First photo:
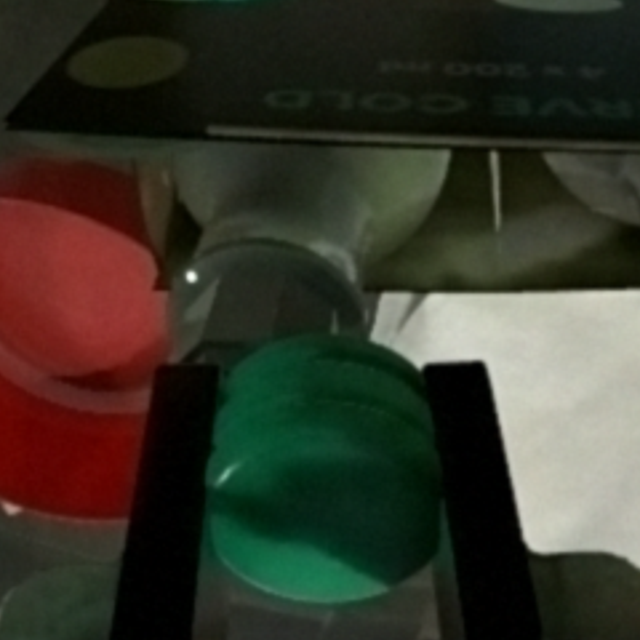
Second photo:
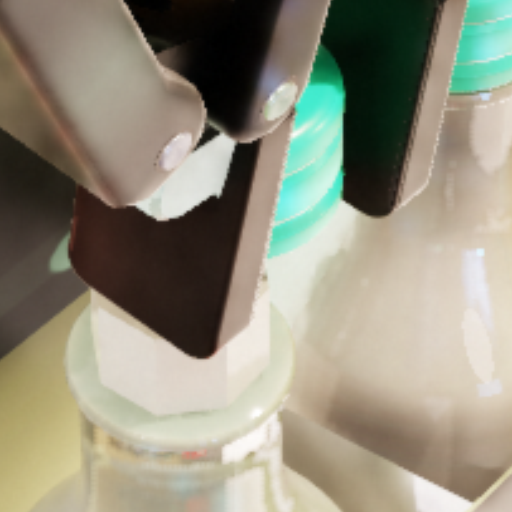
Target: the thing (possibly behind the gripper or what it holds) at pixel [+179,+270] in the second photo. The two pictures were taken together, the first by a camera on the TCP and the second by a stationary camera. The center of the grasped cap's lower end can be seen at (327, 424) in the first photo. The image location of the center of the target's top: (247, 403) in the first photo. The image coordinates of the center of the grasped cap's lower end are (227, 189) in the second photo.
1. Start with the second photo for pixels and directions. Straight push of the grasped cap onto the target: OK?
Not yet. Tilt the grasped cap's back end 6° toward the viewer, pivoting on its leading end. Shift the grasped cap 5.3 mm to the left and 8.2 mm toward the viewer. Then slide it straight on.
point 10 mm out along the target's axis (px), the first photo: (234, 463)
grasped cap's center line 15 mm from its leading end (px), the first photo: (325, 517)
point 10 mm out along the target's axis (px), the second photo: (178, 210)
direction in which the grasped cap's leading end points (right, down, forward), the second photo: [-0.02, 0.76, 0.65]
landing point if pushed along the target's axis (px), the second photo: (227, 215)
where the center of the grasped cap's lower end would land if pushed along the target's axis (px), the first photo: (330, 398)
